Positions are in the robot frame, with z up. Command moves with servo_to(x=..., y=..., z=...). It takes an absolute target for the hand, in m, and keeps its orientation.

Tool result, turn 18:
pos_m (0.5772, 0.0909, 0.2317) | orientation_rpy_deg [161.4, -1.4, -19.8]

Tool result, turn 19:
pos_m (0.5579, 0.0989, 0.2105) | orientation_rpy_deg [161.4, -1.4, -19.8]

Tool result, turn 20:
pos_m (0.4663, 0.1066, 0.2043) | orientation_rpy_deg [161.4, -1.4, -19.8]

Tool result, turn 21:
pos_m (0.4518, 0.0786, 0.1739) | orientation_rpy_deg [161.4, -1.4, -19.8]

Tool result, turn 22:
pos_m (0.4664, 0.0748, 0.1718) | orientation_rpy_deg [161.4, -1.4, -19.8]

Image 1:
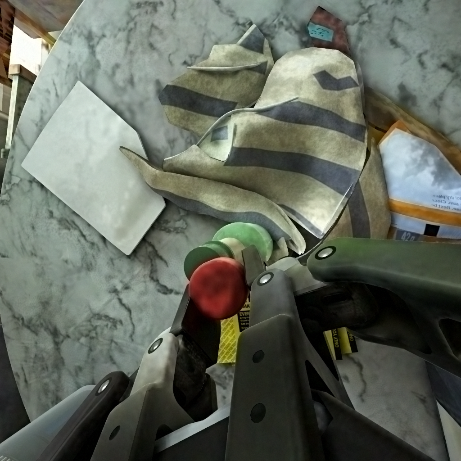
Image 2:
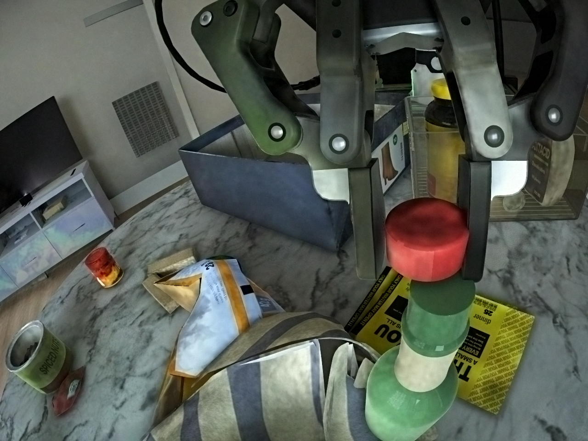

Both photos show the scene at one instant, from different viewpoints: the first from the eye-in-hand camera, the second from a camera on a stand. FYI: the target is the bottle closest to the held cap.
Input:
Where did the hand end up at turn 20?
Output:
(0.4663, 0.1066, 0.2043)
